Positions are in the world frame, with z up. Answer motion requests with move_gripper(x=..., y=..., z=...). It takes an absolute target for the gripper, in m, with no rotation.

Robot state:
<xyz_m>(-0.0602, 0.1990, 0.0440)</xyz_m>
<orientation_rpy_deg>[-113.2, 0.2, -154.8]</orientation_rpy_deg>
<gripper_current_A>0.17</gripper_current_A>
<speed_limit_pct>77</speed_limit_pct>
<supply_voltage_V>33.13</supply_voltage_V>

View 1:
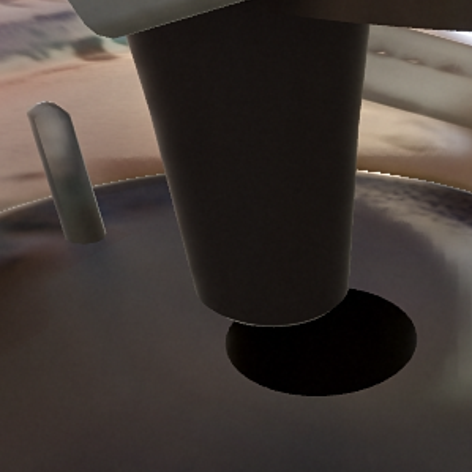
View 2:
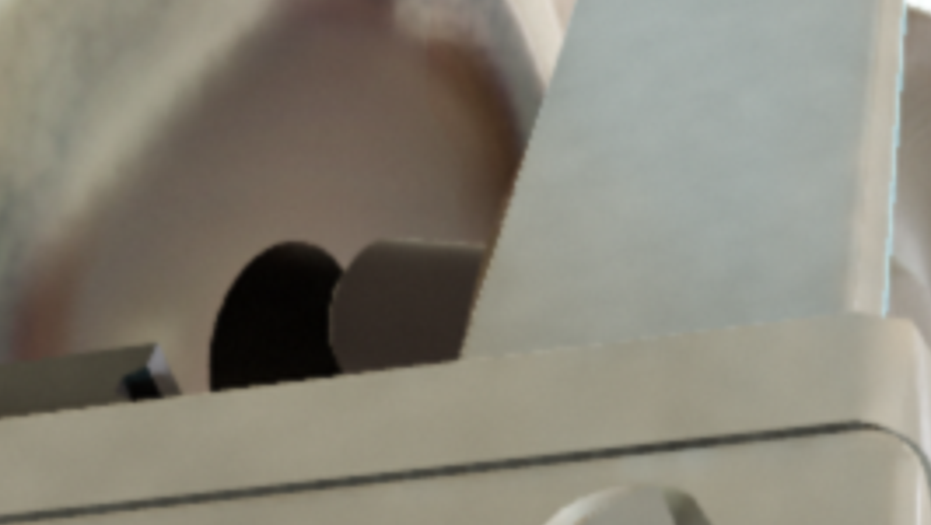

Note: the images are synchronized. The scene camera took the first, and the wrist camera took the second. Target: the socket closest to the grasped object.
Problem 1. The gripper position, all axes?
(-0.0602, 0.1990, 0.0440)

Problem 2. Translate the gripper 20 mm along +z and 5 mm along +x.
move_gripper(x=-0.0552, y=0.1990, z=0.0640)
